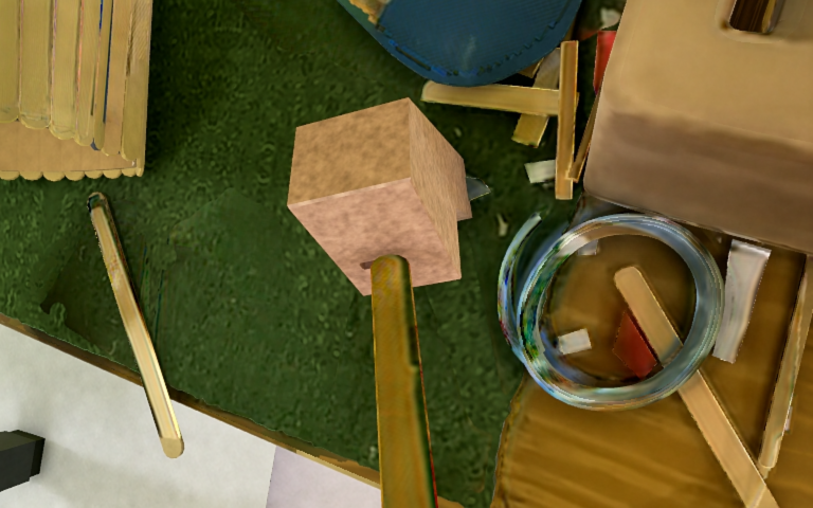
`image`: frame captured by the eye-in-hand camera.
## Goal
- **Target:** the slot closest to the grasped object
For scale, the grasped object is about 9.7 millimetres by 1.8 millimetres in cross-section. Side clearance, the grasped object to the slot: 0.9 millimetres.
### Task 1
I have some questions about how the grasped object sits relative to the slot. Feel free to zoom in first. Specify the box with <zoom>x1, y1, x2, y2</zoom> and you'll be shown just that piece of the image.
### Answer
<zoom>240, 160, 460, 380</zoom>
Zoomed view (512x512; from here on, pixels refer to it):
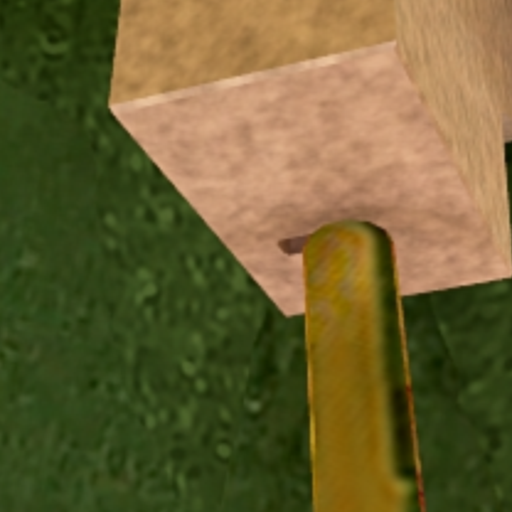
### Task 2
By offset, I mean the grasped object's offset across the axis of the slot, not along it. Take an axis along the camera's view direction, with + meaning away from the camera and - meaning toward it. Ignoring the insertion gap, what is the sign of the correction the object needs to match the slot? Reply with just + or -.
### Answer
+
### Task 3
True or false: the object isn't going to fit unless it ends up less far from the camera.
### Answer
False
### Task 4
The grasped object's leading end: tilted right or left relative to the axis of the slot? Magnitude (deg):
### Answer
3° left
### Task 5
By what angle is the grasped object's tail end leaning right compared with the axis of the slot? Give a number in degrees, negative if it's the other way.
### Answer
3
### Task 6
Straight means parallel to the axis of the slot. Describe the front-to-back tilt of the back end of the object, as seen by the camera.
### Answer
Leaning toward the camera
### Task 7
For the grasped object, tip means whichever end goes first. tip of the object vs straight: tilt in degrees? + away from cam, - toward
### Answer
+13°
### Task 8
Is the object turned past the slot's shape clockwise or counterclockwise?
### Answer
clockwise
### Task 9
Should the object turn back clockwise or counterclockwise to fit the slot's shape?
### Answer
counterclockwise
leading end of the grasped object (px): (346, 222)
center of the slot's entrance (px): (326, 239)
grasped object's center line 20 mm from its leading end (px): (358, 368)
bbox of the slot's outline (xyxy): [276, 224, 376, 254]
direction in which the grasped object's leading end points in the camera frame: [-0.08, -0.70, 0.71]
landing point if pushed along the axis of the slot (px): (346, 202)
